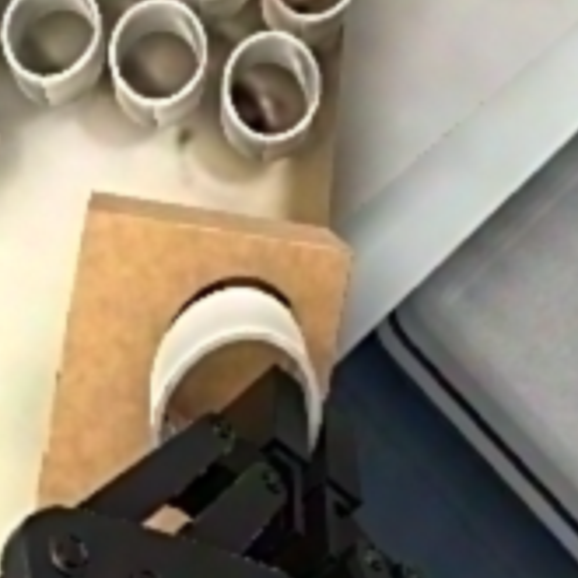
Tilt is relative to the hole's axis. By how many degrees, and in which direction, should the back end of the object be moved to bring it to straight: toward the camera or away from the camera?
8°, toward the camera

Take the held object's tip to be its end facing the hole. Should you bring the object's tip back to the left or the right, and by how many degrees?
The left, 4°

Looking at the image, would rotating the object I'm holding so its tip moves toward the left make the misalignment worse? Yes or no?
No

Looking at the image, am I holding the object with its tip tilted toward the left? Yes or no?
No

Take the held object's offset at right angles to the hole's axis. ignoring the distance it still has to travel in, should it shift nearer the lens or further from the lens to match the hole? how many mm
further from the lens, 3 mm

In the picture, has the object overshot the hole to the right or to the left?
It has overshot to the left.

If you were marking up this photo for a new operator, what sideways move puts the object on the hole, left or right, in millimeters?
Right, 1 mm

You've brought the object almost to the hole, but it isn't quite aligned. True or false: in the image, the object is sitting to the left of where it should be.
True
